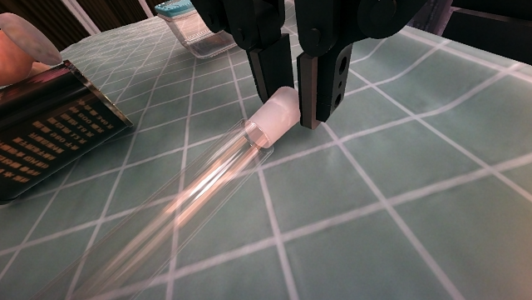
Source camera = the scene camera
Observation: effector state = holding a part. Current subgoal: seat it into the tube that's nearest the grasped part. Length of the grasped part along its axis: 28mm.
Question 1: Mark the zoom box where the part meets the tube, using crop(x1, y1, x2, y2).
crop(200, 70, 300, 170)
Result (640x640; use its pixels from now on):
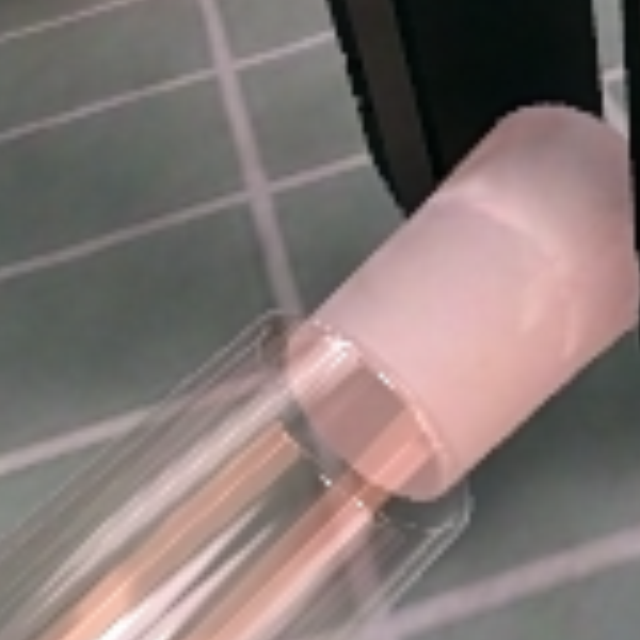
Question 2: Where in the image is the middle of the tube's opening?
(359, 428)
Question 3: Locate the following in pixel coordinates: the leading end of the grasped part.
(360, 422)
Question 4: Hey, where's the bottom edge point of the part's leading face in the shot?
(435, 501)
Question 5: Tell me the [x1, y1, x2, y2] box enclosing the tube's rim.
[263, 320, 461, 526]
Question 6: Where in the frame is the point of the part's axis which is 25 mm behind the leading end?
(560, 232)
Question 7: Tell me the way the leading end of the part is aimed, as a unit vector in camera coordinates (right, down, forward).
[-0.64, 0.66, -0.40]
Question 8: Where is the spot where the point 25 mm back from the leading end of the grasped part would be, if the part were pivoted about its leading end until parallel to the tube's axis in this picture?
(561, 232)
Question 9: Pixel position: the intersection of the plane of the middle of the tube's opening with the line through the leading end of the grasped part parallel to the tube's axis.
(339, 442)
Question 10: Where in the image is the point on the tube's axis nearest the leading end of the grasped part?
(381, 407)
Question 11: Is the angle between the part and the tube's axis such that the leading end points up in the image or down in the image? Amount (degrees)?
0°
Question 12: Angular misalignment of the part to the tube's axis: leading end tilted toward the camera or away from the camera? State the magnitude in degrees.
0°
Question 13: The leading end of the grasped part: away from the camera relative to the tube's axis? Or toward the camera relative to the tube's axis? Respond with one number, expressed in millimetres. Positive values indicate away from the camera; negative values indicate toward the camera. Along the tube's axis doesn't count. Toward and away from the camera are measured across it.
4.4
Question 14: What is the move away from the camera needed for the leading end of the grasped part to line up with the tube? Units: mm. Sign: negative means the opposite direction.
-4.4
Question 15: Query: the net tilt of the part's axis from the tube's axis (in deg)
0°
